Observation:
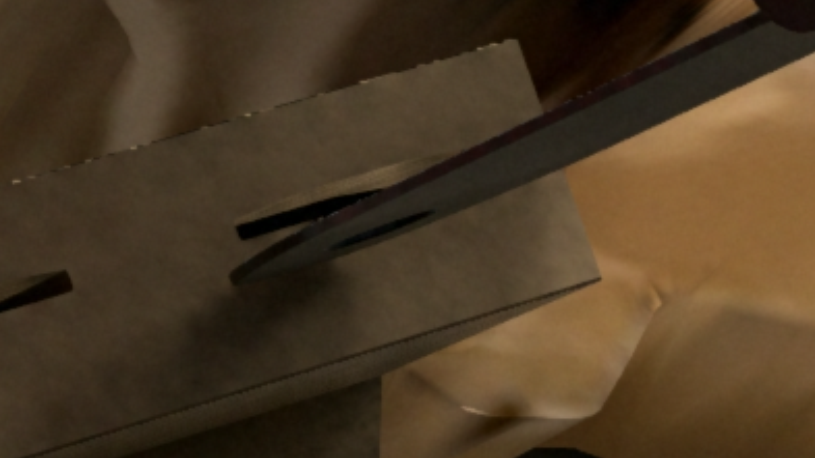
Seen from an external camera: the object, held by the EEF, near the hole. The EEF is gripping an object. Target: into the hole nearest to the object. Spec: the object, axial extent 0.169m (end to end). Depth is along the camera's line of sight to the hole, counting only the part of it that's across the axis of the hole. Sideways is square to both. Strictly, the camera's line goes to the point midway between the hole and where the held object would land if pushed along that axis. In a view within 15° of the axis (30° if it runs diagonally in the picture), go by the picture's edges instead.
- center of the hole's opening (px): [361, 189]
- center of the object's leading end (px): [289, 266]
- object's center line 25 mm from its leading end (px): [496, 169]
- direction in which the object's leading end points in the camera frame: [-0.53, 0.26, 0.81]
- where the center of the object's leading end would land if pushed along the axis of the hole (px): [284, 268]

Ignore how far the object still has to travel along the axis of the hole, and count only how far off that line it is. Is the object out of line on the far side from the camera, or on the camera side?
On the camera side, 9.0 mm.

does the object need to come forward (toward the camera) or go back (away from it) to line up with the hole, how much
back, 9.0 mm

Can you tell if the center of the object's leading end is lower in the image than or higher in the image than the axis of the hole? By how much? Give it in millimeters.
2.7 mm lower

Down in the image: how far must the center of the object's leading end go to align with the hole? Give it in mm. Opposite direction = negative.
-2.7
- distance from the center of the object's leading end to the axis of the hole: 9.4 mm
